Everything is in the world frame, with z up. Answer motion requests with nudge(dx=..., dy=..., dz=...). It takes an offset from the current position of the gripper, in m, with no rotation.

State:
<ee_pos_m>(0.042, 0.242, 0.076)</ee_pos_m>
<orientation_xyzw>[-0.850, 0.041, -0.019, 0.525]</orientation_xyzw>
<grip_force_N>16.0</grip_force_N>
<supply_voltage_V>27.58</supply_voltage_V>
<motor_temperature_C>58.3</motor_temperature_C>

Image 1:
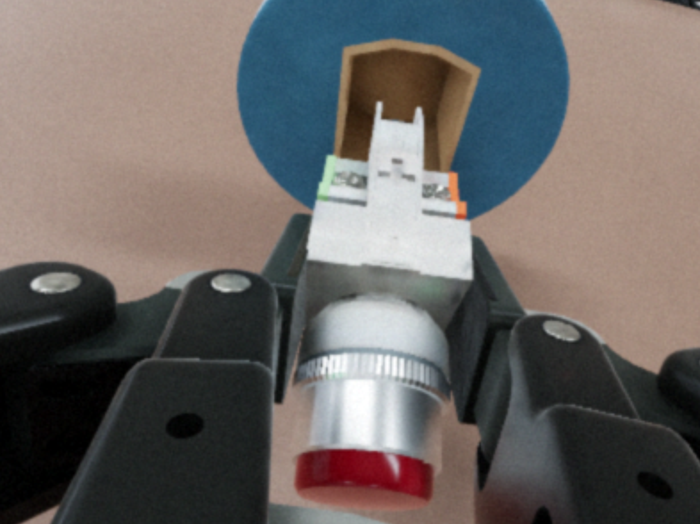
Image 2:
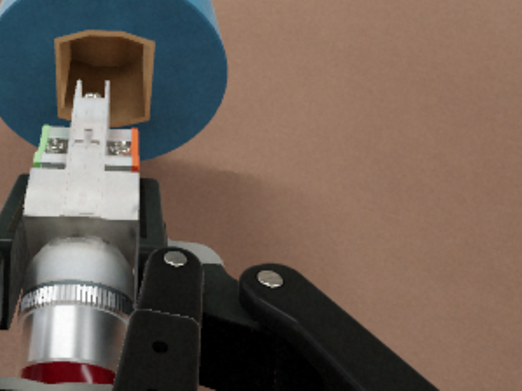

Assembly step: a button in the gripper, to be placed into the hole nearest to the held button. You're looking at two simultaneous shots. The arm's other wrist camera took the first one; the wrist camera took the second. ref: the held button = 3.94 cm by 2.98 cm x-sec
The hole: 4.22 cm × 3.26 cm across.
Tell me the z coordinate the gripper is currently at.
0.076

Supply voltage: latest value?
27.58 V

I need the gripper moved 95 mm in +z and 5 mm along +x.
nudge(dx=0.005, dy=0.000, dz=0.095)
